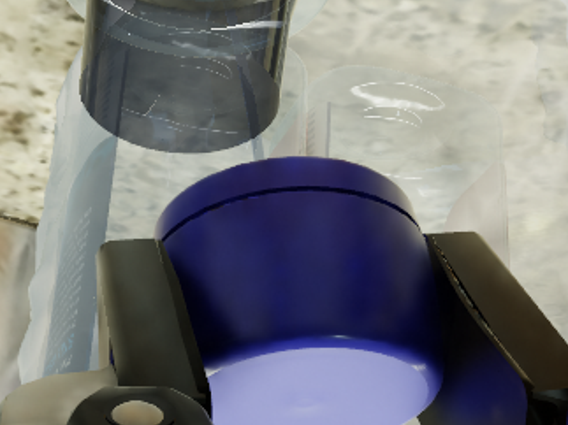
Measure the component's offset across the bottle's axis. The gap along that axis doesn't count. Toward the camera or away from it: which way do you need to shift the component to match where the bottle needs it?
Toward
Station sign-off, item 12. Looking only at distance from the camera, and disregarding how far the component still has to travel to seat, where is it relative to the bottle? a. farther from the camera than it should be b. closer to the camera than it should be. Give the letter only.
a
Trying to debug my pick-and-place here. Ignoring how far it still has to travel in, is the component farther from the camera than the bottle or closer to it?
Farther
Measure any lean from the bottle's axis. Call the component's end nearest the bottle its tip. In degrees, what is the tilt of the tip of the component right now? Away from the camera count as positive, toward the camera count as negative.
+2°
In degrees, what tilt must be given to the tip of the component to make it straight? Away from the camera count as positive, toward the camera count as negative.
-2°
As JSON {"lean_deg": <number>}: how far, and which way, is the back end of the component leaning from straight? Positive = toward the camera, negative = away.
{"lean_deg": 2}
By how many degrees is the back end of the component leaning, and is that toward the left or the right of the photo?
9°, toward the right.
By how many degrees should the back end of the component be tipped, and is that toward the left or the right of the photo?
9°, toward the left.
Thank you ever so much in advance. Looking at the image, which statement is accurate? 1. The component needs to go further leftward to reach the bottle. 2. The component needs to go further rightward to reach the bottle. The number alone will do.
1
